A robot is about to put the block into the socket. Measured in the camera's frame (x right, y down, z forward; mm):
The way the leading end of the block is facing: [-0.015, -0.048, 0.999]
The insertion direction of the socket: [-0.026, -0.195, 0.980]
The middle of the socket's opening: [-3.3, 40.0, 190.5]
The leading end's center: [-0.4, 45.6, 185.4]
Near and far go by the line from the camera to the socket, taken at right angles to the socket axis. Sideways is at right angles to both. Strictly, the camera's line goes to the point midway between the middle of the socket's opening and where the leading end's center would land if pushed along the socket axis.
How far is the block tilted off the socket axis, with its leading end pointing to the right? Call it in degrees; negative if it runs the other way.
0
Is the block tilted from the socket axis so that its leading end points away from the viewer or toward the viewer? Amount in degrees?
away, 9°
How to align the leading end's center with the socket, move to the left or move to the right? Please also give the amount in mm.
left, 2.5 mm
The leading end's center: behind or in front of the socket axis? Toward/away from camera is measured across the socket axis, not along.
behind
